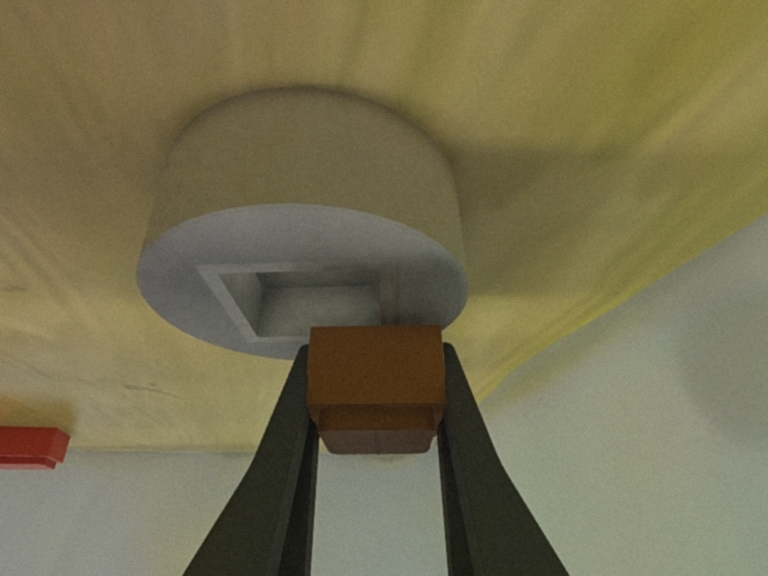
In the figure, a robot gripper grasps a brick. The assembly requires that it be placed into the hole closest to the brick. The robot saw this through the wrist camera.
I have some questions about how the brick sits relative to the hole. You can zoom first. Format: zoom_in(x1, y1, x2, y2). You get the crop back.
zoom_in(60, 80, 530, 550)
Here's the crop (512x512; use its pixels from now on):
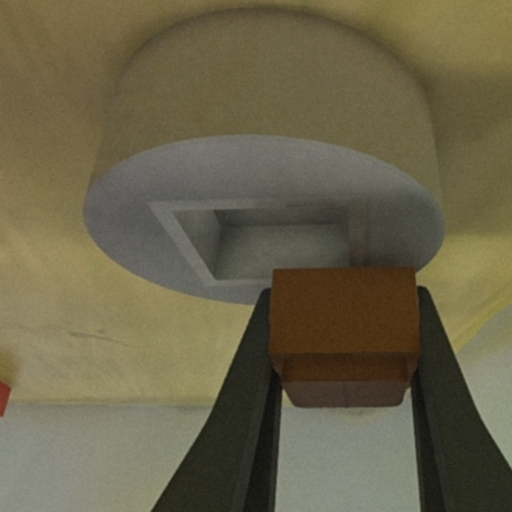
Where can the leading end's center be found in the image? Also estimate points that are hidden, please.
[345, 296]
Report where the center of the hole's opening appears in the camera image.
[272, 247]
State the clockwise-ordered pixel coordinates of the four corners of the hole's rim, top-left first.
[170, 210], [347, 205], [350, 276], [215, 280]
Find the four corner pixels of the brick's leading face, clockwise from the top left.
[272, 268], [415, 266], [404, 318], [290, 319]
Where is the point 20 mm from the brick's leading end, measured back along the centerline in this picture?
[345, 377]
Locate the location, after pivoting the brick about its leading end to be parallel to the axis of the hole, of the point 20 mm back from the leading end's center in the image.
[347, 377]
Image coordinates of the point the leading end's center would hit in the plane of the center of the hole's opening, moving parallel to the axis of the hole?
[345, 285]
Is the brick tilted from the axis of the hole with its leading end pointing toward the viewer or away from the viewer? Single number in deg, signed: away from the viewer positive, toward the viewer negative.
2
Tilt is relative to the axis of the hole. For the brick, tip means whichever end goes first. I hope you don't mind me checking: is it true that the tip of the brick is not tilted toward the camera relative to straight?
Yes
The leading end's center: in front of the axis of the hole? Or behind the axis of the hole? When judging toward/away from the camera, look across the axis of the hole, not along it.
Behind
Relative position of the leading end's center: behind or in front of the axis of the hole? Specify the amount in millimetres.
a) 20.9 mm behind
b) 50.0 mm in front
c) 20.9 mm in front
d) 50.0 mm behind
a
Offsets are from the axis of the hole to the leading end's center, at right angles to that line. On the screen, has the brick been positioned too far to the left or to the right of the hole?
It has been positioned too far to the right.
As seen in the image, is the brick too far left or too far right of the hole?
Too far right
